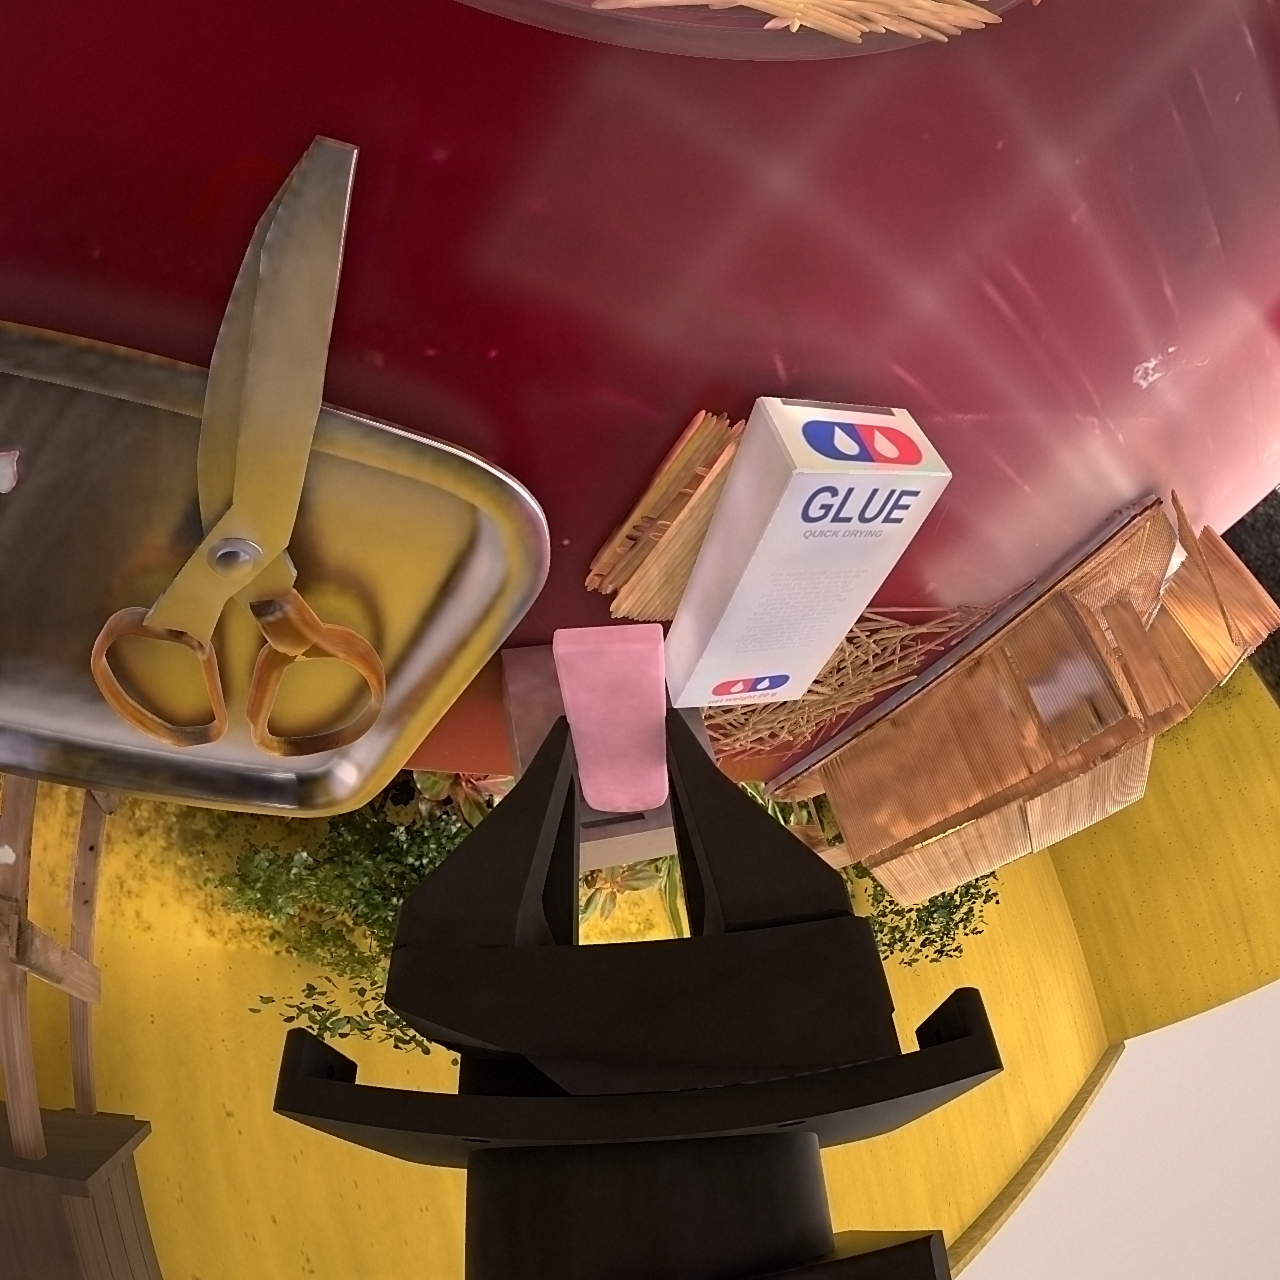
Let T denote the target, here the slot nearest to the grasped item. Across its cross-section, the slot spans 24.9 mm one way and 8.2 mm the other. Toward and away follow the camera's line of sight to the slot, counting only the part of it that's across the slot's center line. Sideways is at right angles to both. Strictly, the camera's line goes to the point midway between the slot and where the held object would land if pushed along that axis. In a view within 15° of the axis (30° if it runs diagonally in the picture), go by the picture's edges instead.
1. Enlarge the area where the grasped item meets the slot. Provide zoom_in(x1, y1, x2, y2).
zoom_in(530, 550, 860, 880)
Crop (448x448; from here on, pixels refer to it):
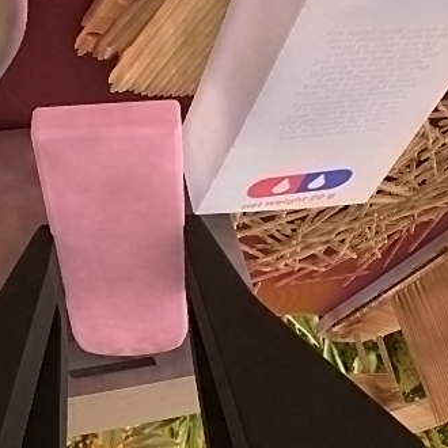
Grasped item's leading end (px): (132, 344)
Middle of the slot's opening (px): (121, 352)
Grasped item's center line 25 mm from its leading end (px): (124, 275)
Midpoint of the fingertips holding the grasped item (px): (121, 243)
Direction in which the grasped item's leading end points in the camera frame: [0.05, 0.73, 0.68]
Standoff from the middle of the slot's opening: 4 mm
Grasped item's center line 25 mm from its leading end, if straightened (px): (153, 301)
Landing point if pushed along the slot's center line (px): (129, 350)

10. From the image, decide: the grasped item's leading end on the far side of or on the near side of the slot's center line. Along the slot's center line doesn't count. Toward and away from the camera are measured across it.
Far side

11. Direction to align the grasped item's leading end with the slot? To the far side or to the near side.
Near side

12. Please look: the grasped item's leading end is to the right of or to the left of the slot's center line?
Right

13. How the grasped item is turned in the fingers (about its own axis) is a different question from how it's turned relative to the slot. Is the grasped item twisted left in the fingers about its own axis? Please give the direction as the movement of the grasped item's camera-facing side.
Yes

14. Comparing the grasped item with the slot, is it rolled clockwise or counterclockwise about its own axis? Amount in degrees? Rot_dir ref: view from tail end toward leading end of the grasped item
13° clockwise

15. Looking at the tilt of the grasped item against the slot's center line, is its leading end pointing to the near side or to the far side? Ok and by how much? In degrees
7° to the near side
